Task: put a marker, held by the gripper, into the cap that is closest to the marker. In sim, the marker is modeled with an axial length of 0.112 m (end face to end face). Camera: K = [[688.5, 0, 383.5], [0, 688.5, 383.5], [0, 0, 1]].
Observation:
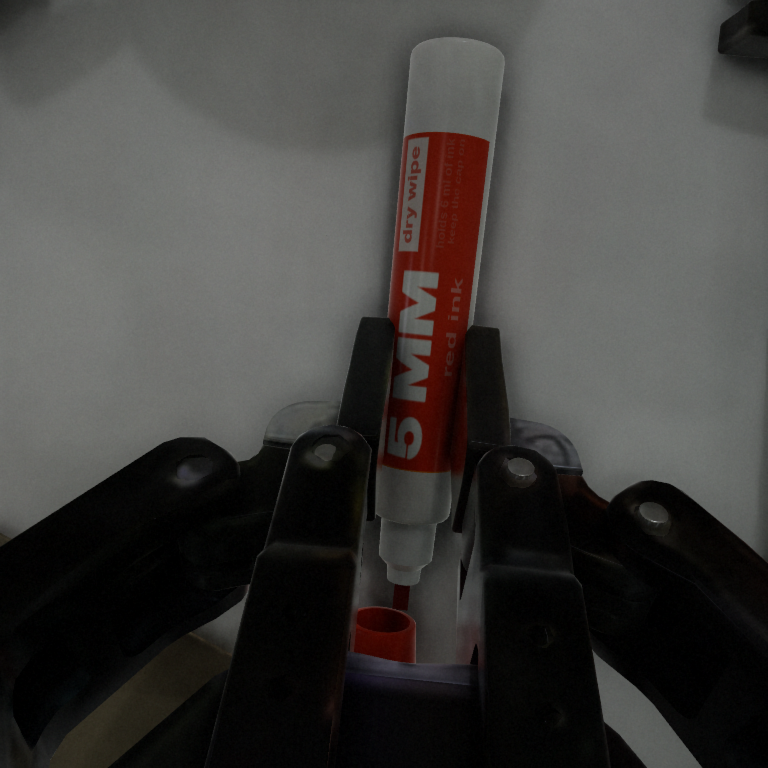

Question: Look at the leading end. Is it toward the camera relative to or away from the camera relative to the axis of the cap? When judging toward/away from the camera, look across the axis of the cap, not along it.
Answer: Toward
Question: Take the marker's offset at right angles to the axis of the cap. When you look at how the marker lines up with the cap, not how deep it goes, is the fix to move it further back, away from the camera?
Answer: Yes
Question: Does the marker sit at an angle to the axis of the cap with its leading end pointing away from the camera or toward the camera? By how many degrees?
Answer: Away, 2 degrees
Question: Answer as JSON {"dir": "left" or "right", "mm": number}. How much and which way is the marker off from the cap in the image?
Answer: {"dir": "right", "mm": 3.6}
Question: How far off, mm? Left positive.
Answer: -3.6 mm
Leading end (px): [400, 606]
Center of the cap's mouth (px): [381, 620]
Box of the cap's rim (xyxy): [353, 608, 409, 632]
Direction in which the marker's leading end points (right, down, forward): [-0.10, 0.99, 0.11]
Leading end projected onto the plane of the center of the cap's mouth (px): [398, 625]
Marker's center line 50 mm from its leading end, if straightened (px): [424, 370]
